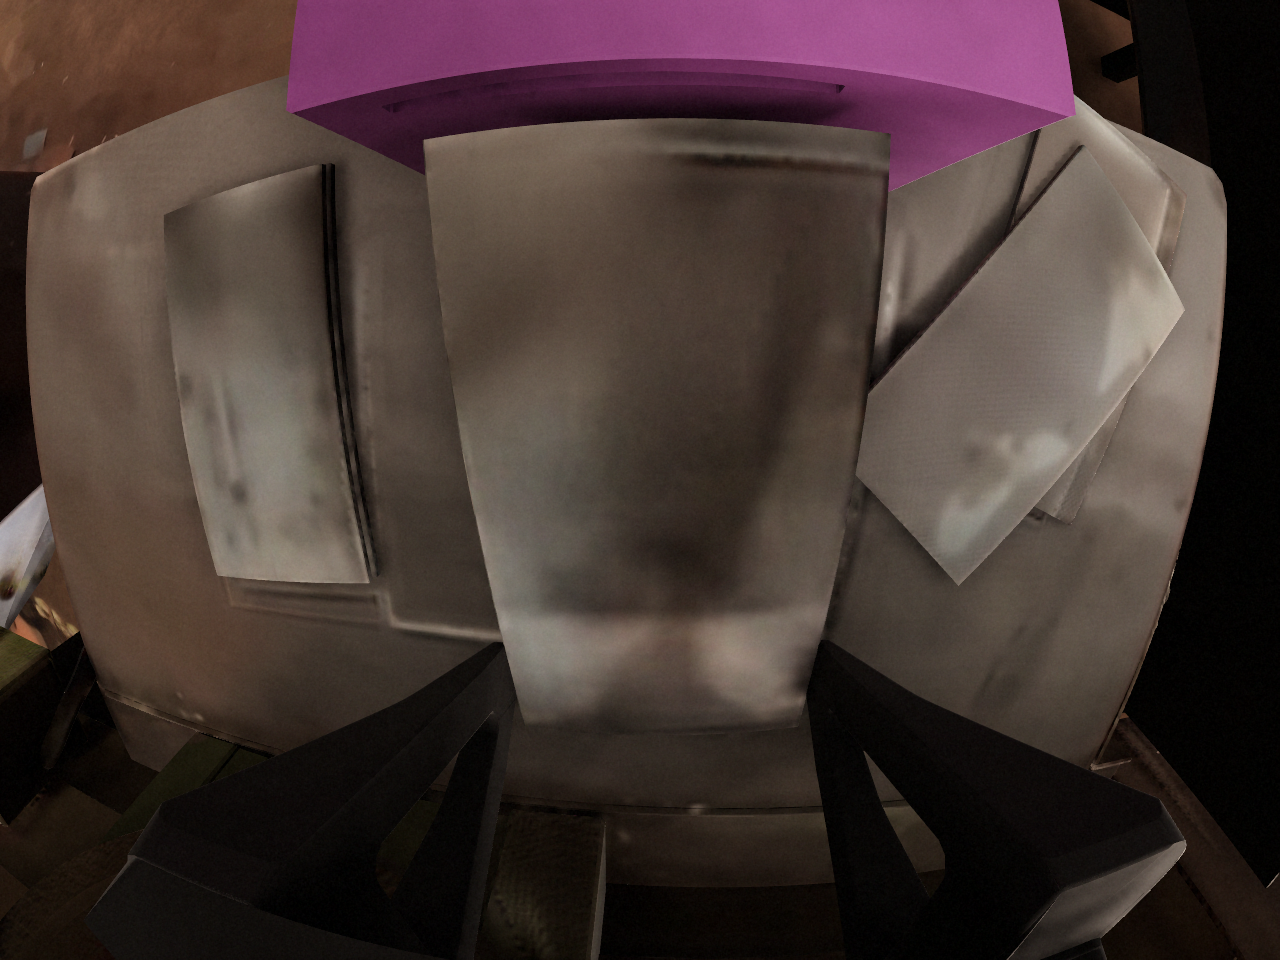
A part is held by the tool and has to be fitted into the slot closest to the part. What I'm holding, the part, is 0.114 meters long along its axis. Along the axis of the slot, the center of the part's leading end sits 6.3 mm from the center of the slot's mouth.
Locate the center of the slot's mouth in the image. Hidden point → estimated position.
[606, 79]
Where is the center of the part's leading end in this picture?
[656, 119]
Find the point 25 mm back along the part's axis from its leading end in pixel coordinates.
[659, 307]
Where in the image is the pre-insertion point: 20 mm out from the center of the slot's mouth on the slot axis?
[608, 225]
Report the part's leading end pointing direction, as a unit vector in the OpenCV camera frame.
[-0.02, -0.86, -0.50]
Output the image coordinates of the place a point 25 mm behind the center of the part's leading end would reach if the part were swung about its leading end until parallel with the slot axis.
[659, 313]
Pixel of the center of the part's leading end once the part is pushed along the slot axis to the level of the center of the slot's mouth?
[655, 75]
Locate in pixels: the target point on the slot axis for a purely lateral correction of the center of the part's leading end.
[607, 123]
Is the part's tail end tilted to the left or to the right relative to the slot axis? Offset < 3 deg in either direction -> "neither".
neither
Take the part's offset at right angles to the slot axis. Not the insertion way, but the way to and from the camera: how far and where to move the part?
1 mm farther from the camera
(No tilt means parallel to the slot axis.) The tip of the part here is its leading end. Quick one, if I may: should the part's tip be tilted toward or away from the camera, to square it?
Away
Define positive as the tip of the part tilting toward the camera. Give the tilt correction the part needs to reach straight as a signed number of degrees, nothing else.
-13
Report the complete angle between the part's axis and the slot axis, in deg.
13
